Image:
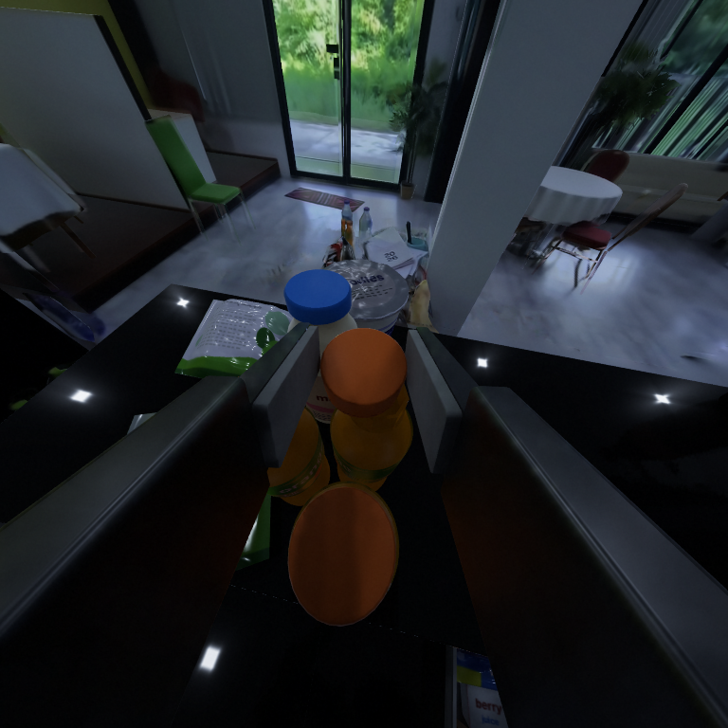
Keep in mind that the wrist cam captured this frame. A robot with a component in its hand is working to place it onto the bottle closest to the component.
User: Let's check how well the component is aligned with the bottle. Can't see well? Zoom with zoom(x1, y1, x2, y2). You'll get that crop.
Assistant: zoom(300, 300, 470, 470)
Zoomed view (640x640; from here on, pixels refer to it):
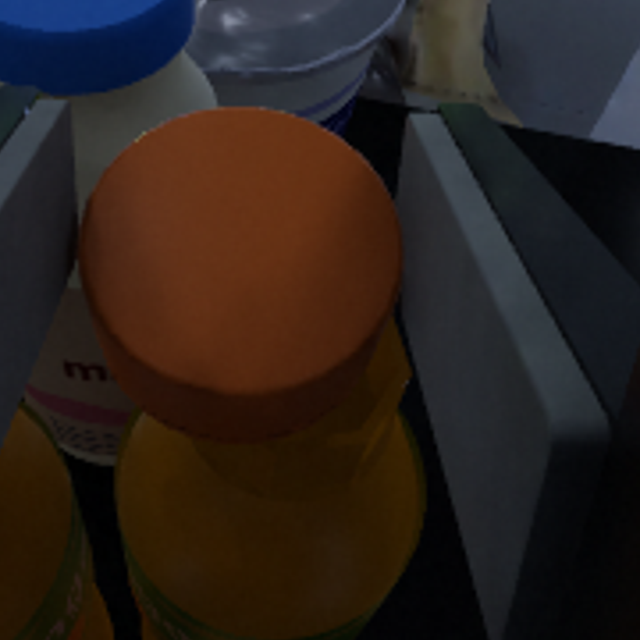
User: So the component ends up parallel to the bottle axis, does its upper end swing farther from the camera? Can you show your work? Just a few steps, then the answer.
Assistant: If it were straight, the component would be seen about 32° from end-on
It's seen about 22° from end-on
Its upper end leans 32 - 22 = 10° closer to the camera, so its bottom points farther from the camera
Answer: yes
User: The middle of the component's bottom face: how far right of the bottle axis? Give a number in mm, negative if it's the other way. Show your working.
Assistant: Bottom at x=237, y=305, bottle at x=298, y=348
Gap along the axis ≈ 5.1 mm
Pushed straight on, it lands at x=235, y=327
Its miss has a component of 65.6 px left
Scale that way ≈ 8.4 px/mm
Offset = 65.6 / 8.4 = 7.8 mm
Answer: -7.8
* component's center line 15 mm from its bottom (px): x=241, y=248
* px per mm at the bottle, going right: 8.5
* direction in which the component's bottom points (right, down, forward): [-0.03, 0.44, 0.90]
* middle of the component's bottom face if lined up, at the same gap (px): x=303, y=326
